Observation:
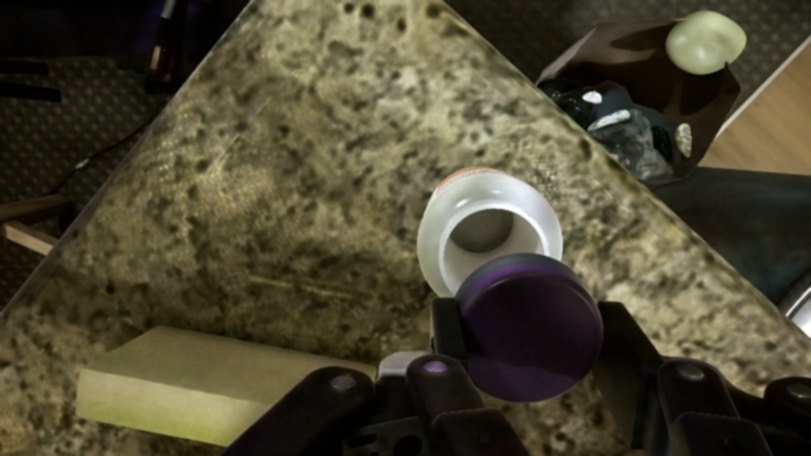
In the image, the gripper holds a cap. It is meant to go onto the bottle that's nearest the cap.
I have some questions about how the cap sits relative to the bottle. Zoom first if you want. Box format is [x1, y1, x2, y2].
[330, 60, 690, 420]
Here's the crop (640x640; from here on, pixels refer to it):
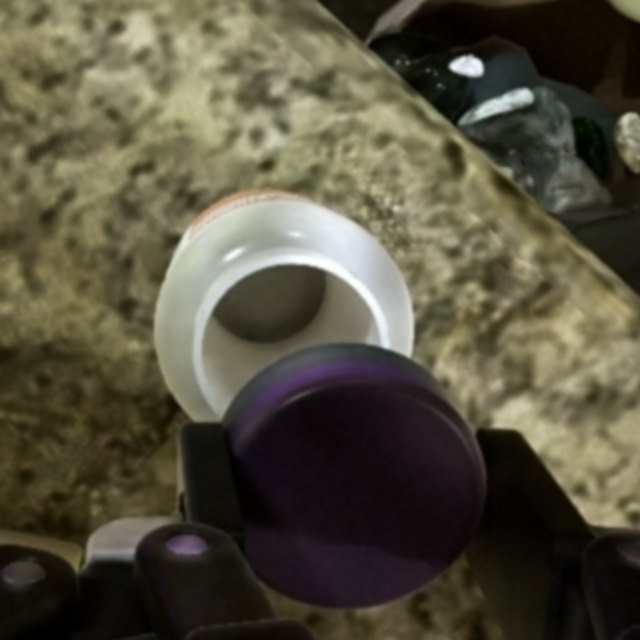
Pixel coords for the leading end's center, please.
(337, 457)
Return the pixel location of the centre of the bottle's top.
(290, 352)
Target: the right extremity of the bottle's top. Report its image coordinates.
(391, 353)
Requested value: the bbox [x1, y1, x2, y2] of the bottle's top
[194, 255, 391, 447]
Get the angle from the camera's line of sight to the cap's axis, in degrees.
30°
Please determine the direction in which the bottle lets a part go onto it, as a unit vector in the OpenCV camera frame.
[0.07, -0.13, 0.99]
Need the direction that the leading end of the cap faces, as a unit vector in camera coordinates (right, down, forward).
[0.00, -0.34, 0.94]
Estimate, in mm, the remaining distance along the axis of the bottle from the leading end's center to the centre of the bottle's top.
Hard to tell from nearly end-on: roughly 5 to 26 mm. A side view would help.
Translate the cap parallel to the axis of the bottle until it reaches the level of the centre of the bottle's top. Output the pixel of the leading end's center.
(325, 427)
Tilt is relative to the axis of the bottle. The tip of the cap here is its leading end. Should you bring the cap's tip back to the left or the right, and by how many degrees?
The right, 4°
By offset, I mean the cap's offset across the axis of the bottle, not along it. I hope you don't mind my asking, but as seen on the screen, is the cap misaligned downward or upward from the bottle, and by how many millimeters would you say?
Downward, 13.3 mm
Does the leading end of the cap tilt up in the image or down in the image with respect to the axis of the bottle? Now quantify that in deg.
Up, 12°
